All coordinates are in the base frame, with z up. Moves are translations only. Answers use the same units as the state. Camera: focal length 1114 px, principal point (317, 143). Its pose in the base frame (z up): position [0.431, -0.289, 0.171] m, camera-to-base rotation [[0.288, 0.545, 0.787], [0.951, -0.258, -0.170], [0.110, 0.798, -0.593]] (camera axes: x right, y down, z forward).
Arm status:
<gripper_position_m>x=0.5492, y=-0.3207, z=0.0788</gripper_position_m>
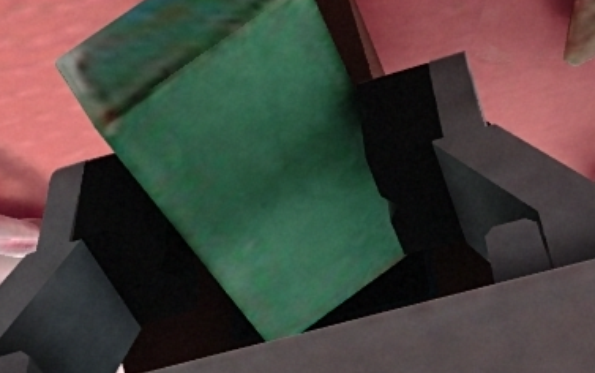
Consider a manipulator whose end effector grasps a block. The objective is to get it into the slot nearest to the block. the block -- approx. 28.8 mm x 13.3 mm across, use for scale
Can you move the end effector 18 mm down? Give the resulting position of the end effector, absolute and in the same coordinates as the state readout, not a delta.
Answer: x=0.5492, y=-0.3207, z=0.0608
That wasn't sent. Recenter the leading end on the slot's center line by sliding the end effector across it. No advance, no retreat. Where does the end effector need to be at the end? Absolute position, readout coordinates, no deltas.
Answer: x=0.5492, y=-0.3210, z=0.0788
